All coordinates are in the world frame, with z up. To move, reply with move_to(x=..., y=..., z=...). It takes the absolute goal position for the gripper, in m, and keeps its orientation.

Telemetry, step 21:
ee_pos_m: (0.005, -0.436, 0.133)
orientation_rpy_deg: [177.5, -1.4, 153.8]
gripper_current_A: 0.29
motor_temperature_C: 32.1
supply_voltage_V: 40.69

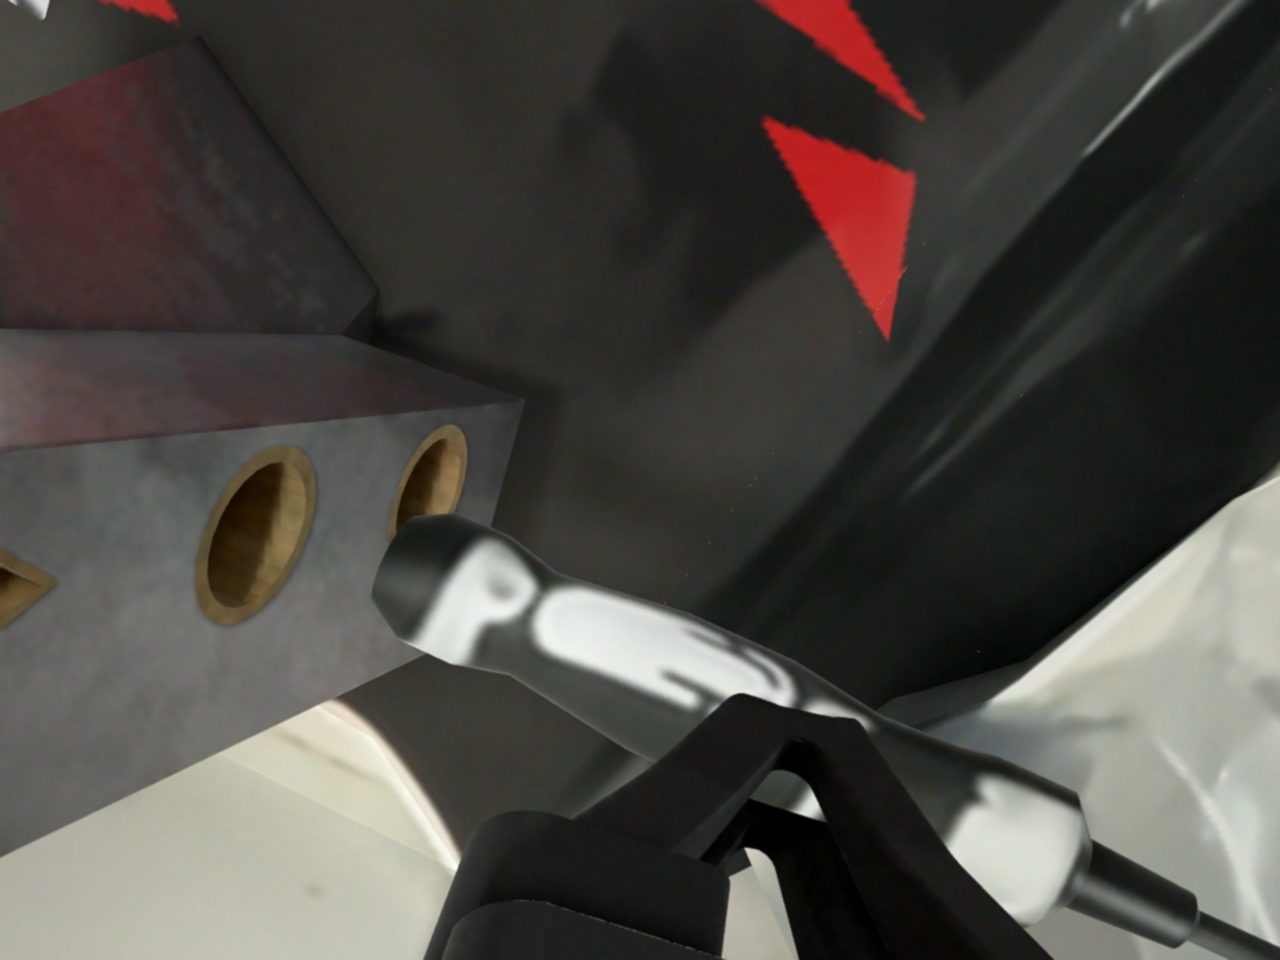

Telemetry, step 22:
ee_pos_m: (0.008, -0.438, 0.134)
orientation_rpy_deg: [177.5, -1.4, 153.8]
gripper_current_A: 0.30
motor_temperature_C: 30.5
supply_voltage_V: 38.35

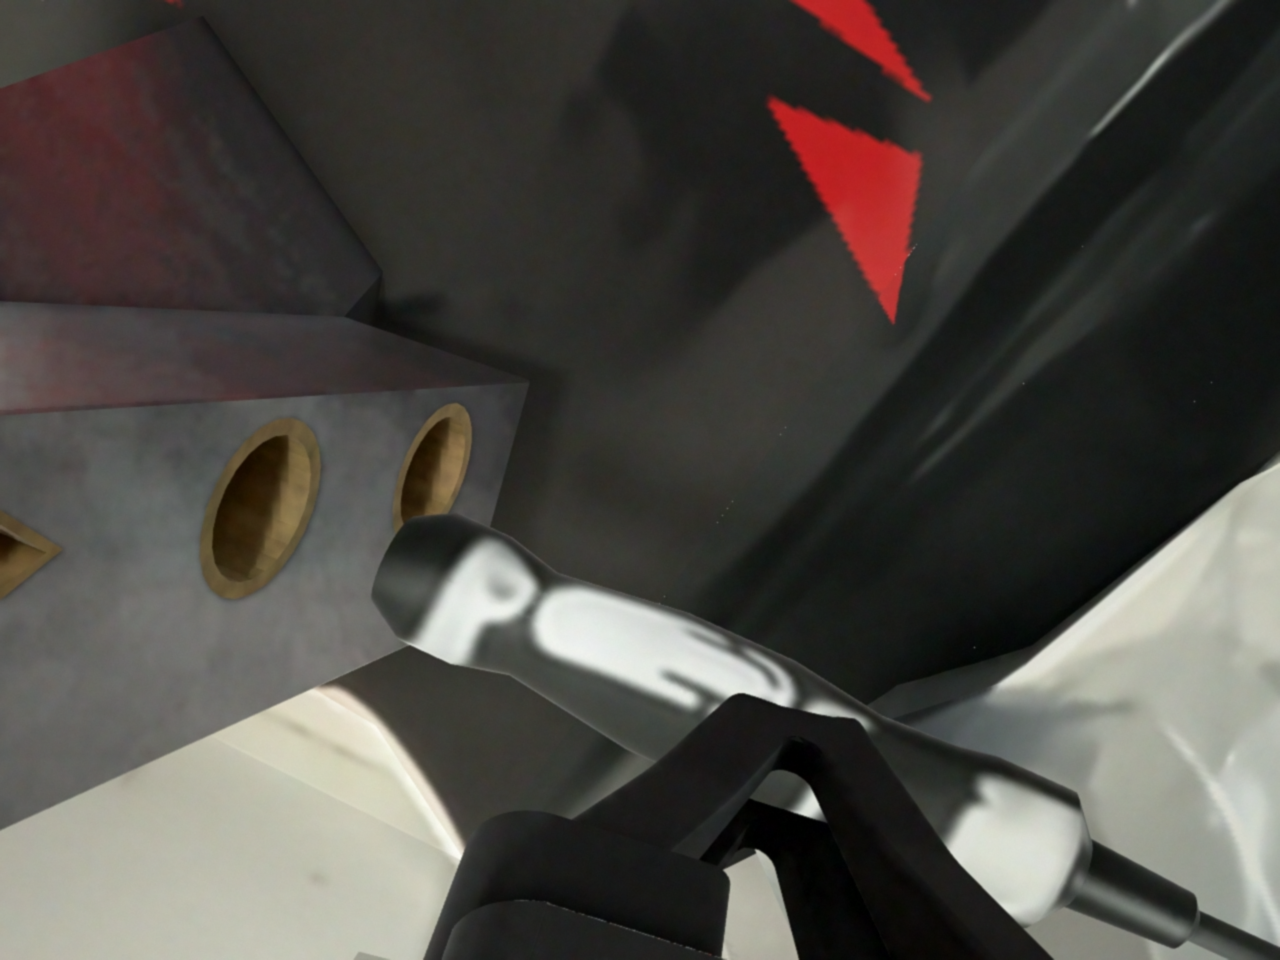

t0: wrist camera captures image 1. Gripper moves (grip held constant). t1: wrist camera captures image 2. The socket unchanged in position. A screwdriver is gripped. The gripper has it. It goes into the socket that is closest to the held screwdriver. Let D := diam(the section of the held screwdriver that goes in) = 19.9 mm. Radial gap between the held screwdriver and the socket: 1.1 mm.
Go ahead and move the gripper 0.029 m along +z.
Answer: move_to(x=0.008, y=-0.438, z=0.163)
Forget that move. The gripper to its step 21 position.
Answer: move_to(x=0.005, y=-0.436, z=0.133)
